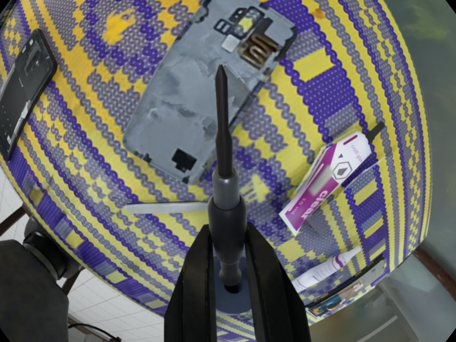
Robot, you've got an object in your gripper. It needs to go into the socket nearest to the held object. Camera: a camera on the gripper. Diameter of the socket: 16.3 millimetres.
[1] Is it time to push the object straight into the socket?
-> Not yet. Swing the object's tail end 7 deg right, pivoting on its leading end. Move the object 5.3 mm right and 2.1 mm down in the image. Then push it straight in.

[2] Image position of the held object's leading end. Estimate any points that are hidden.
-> (230, 275)

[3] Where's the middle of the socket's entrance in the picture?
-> (234, 284)

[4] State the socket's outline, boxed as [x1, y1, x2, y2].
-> [224, 274, 244, 293]

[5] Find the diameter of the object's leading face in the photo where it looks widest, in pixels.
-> 22

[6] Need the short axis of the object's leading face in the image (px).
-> 20

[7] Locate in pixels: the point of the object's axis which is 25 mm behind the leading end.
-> (229, 265)

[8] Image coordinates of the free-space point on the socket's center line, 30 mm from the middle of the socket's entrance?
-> (239, 275)

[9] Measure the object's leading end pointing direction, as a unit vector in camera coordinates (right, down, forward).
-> [0.02, 0.72, 0.69]

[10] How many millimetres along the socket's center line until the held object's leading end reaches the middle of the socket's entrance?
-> Hard to tell from nearly end-on: probably 9 to 26 mm. A look from the side would settle it.

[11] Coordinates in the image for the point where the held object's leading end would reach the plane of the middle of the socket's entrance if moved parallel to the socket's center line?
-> (227, 281)
